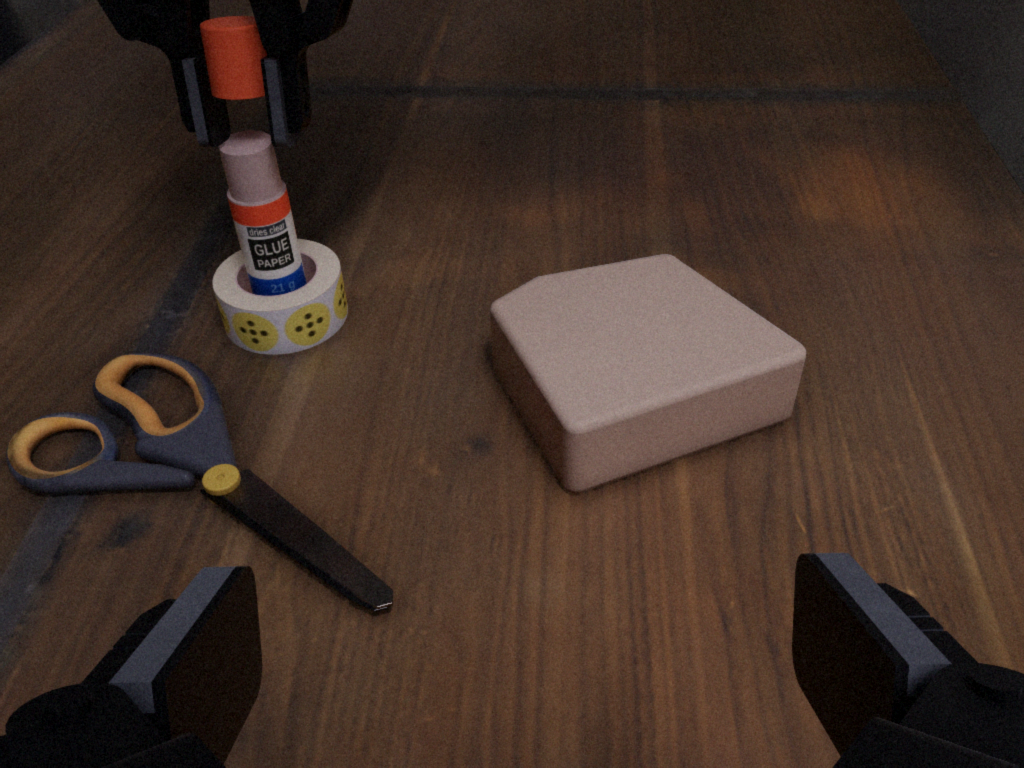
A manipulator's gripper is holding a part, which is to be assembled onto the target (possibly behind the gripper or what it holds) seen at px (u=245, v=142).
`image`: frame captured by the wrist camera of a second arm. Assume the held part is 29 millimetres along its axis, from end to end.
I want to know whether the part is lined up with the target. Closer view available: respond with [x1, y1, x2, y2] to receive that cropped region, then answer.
[140, 0, 360, 220]
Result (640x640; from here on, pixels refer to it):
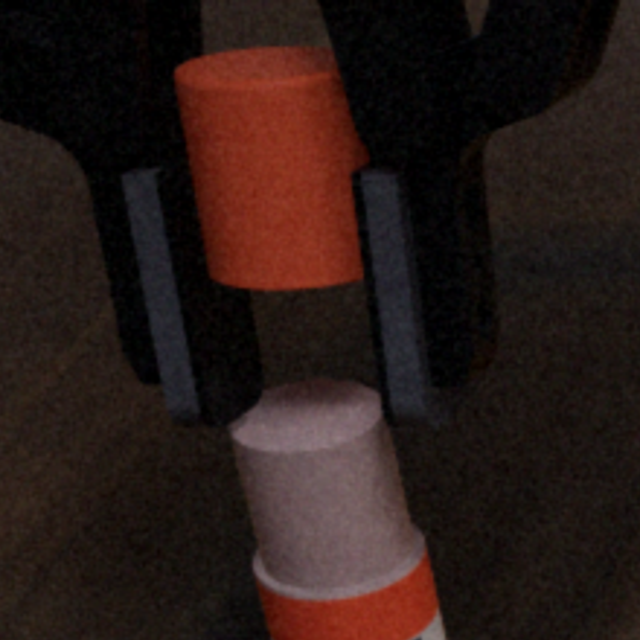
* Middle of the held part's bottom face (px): (303, 266)
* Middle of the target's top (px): (306, 414)
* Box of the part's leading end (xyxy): [209, 243, 395, 290]
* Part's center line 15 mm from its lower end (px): (285, 161)
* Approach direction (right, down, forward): [0.02, 0.75, 0.66]
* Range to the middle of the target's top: 43.8 cm
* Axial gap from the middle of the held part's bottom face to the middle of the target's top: 23.0 mm
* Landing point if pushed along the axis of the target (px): (336, 409)
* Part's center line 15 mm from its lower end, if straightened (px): (280, 166)

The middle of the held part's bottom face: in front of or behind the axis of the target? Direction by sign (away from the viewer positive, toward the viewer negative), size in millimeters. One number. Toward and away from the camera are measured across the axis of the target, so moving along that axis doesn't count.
0.2

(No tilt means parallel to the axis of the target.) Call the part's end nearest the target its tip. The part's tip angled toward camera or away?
toward

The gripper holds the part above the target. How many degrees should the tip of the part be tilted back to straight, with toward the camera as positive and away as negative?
-9°

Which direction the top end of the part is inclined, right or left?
It is inclined to the right.
